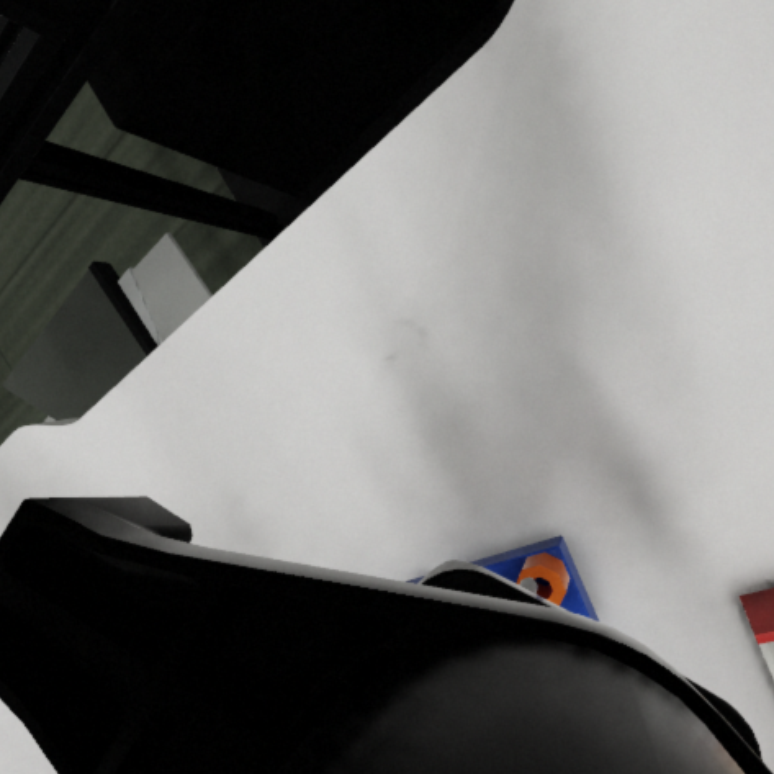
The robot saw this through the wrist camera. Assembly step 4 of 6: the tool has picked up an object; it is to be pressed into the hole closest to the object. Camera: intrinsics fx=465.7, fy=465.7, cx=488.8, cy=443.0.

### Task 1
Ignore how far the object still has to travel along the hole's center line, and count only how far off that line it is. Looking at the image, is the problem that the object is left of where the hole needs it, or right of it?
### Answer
It's left of it.
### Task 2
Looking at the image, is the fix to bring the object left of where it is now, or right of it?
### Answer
The fix is to bring it right.
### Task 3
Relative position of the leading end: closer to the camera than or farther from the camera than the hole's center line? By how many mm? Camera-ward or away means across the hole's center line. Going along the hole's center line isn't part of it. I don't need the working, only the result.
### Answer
Closer, 8.4 mm
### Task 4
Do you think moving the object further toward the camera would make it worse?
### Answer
Yes
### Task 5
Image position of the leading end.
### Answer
[530, 580]
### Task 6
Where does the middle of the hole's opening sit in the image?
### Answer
[540, 588]
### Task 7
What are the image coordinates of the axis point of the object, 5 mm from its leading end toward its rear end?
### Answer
[528, 587]
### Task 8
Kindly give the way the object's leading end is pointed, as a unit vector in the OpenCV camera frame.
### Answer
[0.24, -0.24, 0.94]
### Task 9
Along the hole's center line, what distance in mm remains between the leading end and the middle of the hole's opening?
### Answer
10.8 mm
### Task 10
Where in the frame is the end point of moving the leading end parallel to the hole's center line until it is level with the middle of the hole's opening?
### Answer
[535, 567]
